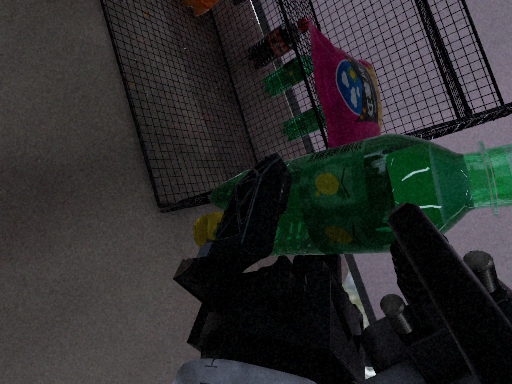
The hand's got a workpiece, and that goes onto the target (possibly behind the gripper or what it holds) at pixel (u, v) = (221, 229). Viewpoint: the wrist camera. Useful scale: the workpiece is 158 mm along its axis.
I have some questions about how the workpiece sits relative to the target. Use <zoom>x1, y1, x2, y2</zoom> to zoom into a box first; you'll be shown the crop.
<zoom>150, 100, 370, 320</zoom>
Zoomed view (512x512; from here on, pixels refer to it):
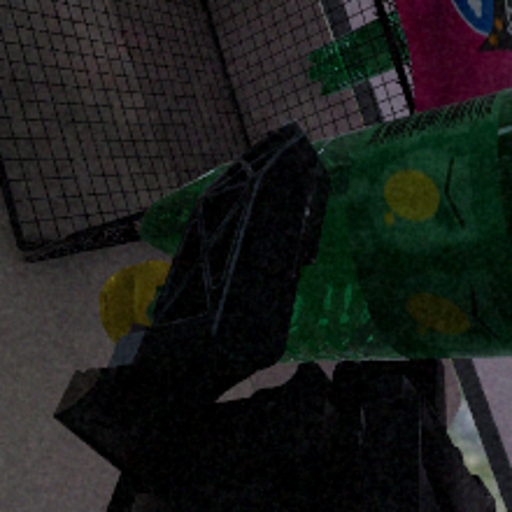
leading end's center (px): (194, 270)
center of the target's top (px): (167, 300)
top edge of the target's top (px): (155, 259)
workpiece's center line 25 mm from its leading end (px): (259, 260)
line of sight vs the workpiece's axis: 49°
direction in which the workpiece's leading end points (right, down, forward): [-0.80, 0.16, 0.58]
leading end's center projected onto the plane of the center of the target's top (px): (146, 284)
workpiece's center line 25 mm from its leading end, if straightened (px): (258, 249)

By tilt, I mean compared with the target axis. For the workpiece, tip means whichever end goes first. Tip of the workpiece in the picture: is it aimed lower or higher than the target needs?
higher

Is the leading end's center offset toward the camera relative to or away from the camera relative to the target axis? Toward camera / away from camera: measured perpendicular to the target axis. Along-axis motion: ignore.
toward

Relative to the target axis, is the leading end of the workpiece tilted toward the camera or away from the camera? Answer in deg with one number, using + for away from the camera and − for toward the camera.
2

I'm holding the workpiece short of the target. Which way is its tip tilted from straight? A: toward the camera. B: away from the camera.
B
